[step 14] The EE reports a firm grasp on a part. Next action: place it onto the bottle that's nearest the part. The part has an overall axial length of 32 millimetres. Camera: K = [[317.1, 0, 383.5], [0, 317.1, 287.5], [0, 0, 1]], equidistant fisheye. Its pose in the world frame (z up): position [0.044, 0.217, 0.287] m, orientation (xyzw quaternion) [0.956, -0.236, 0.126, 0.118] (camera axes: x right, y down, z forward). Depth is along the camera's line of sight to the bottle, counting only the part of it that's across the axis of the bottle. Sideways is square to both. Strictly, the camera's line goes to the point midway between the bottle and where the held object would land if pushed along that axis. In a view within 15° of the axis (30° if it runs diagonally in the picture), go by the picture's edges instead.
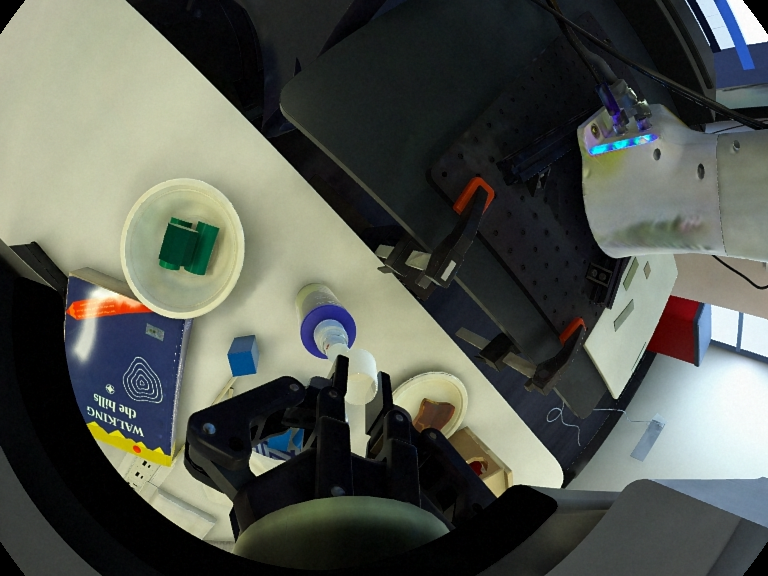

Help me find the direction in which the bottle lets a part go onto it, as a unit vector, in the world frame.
[0.00, 0.00, -1.00]

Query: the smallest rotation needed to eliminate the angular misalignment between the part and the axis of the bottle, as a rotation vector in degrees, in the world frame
[4, 10, 0]

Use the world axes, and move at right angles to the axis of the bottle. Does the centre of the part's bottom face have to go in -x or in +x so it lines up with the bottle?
-x

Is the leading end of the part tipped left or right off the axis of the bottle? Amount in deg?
right, 10.4 deg

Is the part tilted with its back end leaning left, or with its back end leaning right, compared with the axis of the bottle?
left

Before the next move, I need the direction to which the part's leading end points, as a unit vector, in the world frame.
[0.18, -0.06, -0.98]
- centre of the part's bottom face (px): (357, 365)
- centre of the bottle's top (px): (338, 353)
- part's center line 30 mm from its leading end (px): (358, 388)
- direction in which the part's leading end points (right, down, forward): [-0.11, -0.19, 0.97]
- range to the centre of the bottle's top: 23.7 cm
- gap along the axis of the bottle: 33 mm
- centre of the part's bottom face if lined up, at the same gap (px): (347, 372)
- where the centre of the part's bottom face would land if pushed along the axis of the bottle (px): (347, 348)
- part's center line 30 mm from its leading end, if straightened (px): (368, 386)
